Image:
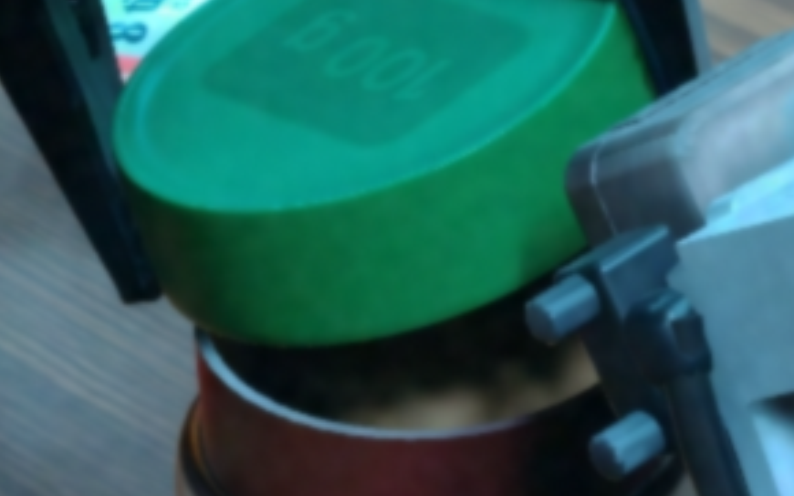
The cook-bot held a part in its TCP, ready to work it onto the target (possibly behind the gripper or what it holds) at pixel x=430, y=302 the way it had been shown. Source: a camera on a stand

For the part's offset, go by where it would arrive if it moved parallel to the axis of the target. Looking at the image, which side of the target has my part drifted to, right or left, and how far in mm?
Left, 1 mm
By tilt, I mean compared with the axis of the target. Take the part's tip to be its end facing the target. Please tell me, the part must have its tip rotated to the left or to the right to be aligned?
To the left.
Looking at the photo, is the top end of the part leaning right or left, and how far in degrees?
Left, 15°
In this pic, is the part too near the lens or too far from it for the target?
Too far
